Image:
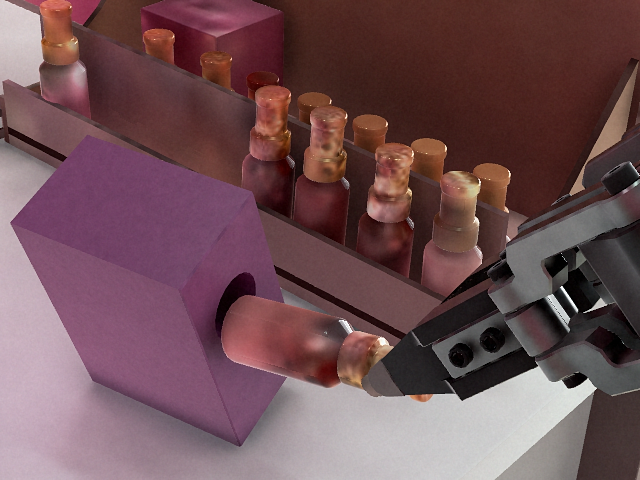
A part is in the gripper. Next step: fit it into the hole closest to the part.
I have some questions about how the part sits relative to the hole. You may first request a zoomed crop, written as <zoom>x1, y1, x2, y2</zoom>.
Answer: <zoom>140, 130, 430, 420</zoom>
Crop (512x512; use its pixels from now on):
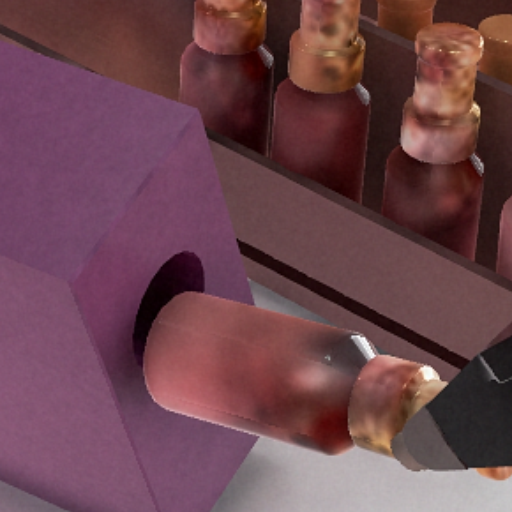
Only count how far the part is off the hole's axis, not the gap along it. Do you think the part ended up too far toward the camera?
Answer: Yes
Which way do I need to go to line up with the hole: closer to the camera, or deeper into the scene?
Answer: Deeper into the scene.
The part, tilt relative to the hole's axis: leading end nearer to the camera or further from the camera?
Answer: Further
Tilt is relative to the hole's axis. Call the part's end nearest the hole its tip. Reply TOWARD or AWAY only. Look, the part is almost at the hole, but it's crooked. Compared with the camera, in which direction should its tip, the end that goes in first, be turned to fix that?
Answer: TOWARD
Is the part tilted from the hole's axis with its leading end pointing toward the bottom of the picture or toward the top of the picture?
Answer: Down
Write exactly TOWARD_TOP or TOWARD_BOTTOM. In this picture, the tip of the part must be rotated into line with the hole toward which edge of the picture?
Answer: TOWARD_TOP
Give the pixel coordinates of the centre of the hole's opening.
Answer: [169, 311]
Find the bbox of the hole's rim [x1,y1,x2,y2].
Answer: [133, 251, 204, 371]
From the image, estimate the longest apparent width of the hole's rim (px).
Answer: 127
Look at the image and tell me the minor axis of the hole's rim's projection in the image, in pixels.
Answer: 58
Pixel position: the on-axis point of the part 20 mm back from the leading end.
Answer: [281, 376]
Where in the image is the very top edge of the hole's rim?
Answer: [193, 251]
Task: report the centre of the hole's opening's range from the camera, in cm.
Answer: 34.9 cm
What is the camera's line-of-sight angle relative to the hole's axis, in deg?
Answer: 63
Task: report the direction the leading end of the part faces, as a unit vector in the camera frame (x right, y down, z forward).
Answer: [-0.86, -0.18, 0.48]
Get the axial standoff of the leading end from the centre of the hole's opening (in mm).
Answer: 3.6
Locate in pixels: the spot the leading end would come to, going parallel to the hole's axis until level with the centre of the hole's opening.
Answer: [153, 340]
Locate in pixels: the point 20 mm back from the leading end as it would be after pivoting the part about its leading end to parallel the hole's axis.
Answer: [281, 391]
